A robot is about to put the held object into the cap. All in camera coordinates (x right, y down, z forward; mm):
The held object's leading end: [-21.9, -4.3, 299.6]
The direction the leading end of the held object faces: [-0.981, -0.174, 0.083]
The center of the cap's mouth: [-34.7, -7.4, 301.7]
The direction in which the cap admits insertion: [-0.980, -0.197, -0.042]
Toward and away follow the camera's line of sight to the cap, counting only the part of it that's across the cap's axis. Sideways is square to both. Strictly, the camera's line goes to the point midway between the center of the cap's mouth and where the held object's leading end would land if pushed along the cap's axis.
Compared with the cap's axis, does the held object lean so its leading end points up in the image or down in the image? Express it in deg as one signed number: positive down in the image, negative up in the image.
1
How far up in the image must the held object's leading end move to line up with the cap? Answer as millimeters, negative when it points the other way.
0.5
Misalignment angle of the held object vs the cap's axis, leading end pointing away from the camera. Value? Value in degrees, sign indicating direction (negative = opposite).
7
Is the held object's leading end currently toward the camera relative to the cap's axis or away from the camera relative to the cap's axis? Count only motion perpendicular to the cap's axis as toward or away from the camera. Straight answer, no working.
toward
